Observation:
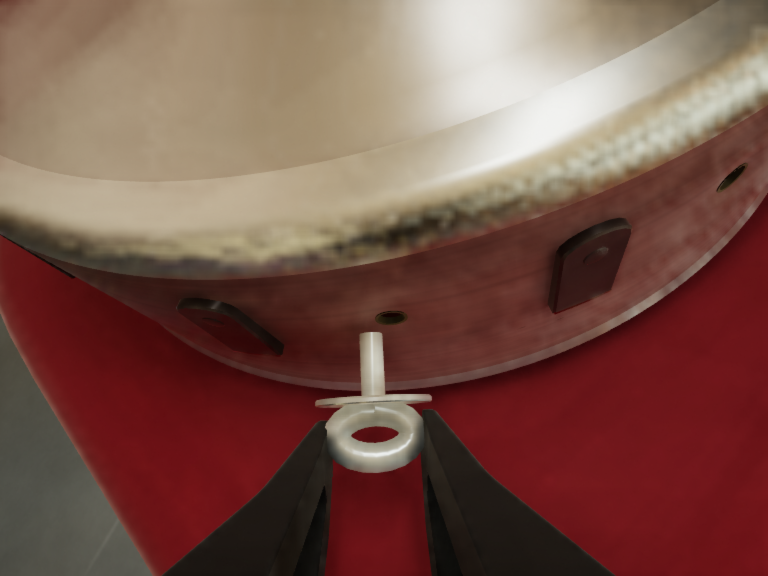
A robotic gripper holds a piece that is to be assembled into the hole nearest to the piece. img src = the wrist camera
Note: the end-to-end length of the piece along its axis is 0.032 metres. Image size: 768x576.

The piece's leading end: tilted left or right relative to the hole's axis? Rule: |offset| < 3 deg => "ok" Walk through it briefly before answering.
Leading end at (370, 334)
30 mm back along its center line: (376, 465)
If it were straight, that would be at (377, 464)
The difference has a component of 1.5 px left
At about 4.55 px/mm, that's 1.5 / 4.55 = 0.3 mm
Its tail end leans asin(0.3 / 30) = 1° that way, so its leading end points right
=> ok
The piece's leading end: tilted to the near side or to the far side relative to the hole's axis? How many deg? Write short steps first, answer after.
If it were straight, the piece would be seen about 68° from end-on
It's seen about 80° from end-on
Its tail end leans 80 - 68 = 12° to the far side, so its leading end points to the near side
=> near side, 12 deg
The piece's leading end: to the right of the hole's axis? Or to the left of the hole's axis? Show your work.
Leading end at (370, 334), hole at (391, 318)
Gap along the axis ≈ 2.7 mm
Pushed straight in, it lands at (370, 323)
Its miss has a component of 21.5 px left
Scale that way ≈ 4.09 px/mm
Offset = 21.5 / 4.09 = 5.3 mm
=> left
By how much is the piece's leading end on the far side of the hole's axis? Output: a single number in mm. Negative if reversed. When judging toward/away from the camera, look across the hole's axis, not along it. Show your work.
Leading end at (370, 334), hole at (391, 318)
Gap along the axis ≈ 2.7 mm
Pushed straight in, it lands at (370, 323)
Its miss has a component of 3.6 px to the far side
Scale that way ≈ 1.64 px/mm
Offset = 3.6 / 1.64 = 2.2 mm
=> +2.2
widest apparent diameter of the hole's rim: 26 px
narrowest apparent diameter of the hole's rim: 10 px
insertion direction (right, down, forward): [-0.06, -0.88, 0.46]
